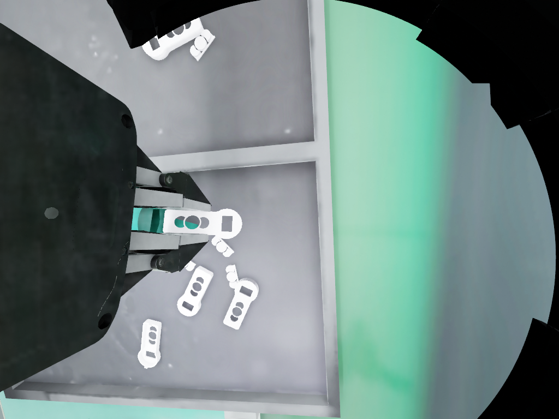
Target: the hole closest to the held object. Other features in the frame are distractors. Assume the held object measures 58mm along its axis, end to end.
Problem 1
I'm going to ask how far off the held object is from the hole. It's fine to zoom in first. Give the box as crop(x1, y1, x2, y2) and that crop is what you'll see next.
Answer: crop(110, 150, 260, 300)
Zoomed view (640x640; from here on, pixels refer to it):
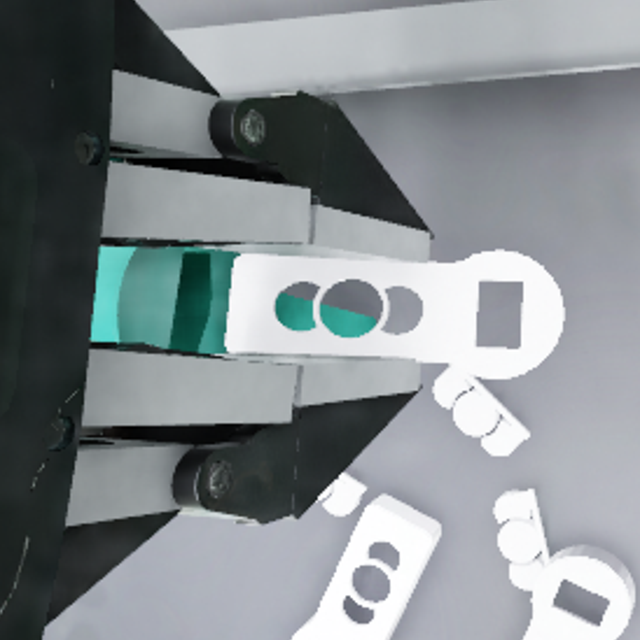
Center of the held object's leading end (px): [234, 305]
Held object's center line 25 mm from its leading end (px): [383, 311]
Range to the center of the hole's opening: 17.8 cm
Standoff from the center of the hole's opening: 0.0032 m
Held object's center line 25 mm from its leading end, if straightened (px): [365, 311]
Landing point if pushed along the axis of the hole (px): [218, 304]
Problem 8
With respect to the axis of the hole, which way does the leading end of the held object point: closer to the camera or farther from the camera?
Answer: Closer
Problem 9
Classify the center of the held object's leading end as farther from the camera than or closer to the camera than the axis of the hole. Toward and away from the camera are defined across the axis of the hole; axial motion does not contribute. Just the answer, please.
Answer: Farther
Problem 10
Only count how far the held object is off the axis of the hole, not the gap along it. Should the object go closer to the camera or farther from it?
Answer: Closer
